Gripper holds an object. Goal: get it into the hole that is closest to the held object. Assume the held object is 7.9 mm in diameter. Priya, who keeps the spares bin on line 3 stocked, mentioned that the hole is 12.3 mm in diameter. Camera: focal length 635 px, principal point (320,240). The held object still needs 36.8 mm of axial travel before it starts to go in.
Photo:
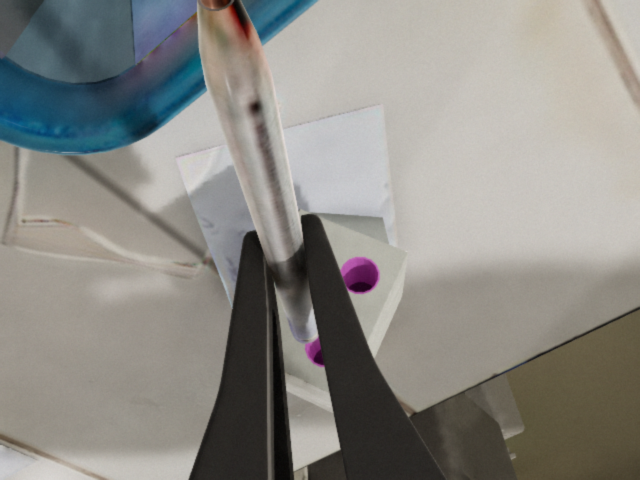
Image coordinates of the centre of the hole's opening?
(325,346)

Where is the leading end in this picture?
(305,329)

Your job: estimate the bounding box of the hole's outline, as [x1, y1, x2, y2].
[307, 328, 344, 365]

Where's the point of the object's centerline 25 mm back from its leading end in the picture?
(297,300)

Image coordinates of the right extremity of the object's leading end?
(320,329)

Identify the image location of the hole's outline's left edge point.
(306,346)

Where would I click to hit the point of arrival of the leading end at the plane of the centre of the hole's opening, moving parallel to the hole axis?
(316,359)

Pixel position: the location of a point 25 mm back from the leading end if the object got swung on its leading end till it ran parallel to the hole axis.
(296,301)

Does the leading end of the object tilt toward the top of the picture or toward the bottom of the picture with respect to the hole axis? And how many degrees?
0.9° down

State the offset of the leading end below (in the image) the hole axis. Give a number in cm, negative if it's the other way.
0.43

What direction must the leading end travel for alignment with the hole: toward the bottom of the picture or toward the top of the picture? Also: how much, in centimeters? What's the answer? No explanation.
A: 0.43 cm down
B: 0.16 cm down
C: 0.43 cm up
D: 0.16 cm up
C

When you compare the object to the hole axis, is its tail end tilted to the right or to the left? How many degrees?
1.0° right
